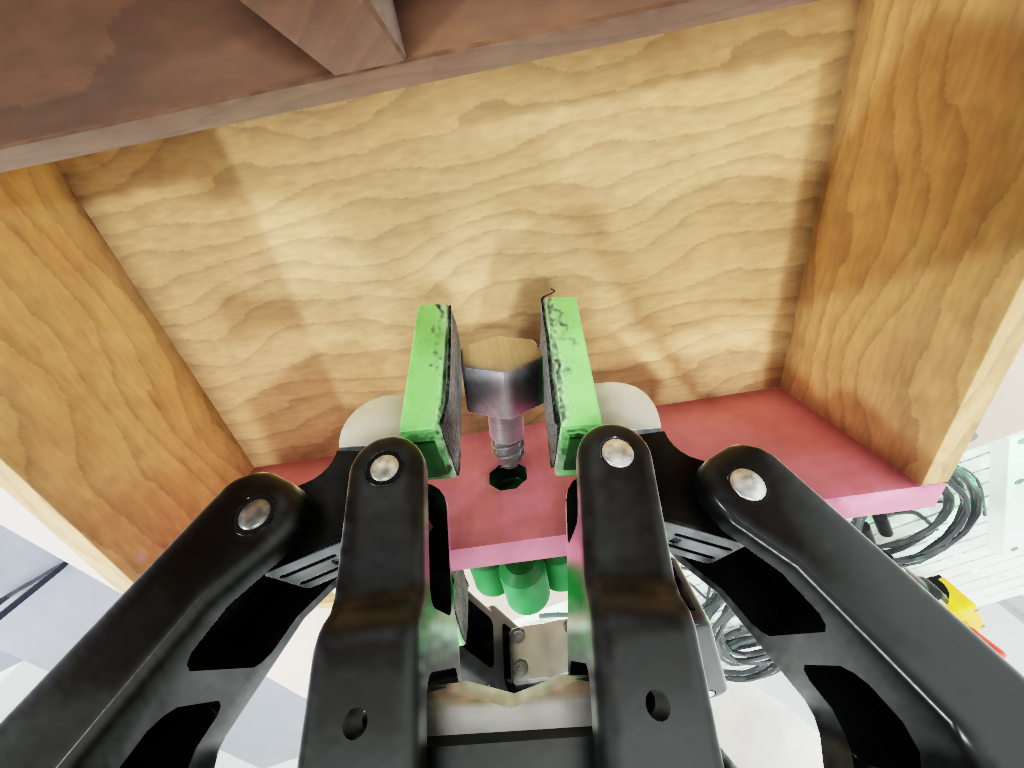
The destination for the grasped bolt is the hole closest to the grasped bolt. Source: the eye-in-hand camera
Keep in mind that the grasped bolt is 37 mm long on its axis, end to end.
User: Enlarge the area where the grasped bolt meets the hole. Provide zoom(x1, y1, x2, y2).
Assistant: zoom(430, 350, 600, 520)
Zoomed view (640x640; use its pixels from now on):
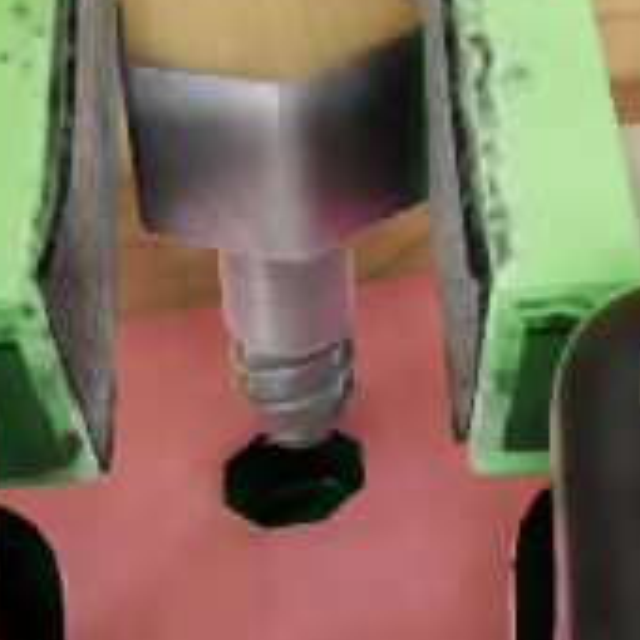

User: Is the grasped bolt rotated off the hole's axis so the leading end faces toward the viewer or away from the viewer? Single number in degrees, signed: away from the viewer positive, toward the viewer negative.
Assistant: +2

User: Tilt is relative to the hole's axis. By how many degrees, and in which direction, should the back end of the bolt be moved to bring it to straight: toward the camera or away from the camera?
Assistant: 2°, away from the camera

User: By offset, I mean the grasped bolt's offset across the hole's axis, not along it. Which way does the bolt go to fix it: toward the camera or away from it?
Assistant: Toward the camera, 1.4 mm.

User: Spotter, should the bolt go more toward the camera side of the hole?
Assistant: Yes

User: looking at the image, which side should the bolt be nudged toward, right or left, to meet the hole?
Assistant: left

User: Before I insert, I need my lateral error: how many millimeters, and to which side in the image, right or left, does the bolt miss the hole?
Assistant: 1.2 mm, right

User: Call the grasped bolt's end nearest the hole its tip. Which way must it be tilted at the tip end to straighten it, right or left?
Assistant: right

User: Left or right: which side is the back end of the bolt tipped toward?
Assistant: Right
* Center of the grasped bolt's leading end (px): (298, 428)
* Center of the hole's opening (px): (291, 466)
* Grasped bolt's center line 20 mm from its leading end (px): (282, 217)
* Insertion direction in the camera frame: [0.17, 0.87, 0.47]
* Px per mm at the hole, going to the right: 12.6
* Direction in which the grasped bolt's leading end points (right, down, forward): [0.06, 0.87, 0.48]
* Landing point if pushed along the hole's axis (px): (303, 451)
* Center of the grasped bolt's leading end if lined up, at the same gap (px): (286, 443)
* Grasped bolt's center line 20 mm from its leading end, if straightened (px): (252, 218)
